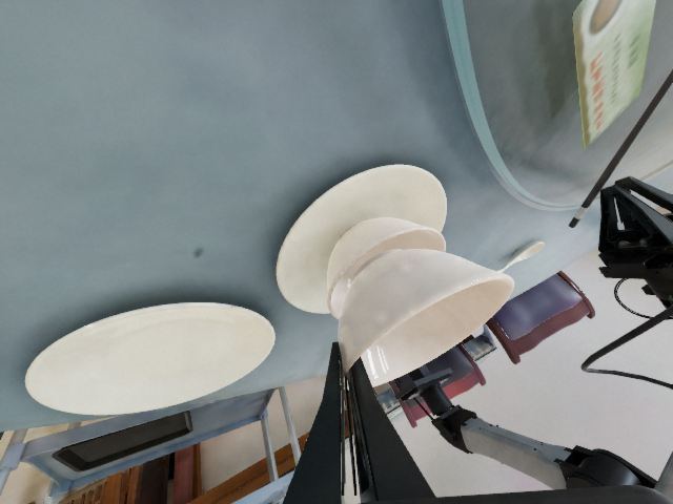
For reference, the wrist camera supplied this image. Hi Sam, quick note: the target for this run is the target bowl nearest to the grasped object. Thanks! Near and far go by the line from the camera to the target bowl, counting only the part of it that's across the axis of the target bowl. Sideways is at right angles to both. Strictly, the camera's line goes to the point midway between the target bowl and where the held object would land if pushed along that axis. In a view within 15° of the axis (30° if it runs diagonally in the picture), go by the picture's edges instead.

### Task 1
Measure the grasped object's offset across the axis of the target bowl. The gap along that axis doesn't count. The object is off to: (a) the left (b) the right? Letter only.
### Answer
a
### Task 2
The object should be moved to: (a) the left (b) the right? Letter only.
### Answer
b
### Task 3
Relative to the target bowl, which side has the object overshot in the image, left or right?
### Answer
Left
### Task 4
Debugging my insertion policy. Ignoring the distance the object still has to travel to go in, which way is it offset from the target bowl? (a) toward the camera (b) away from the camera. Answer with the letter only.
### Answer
a
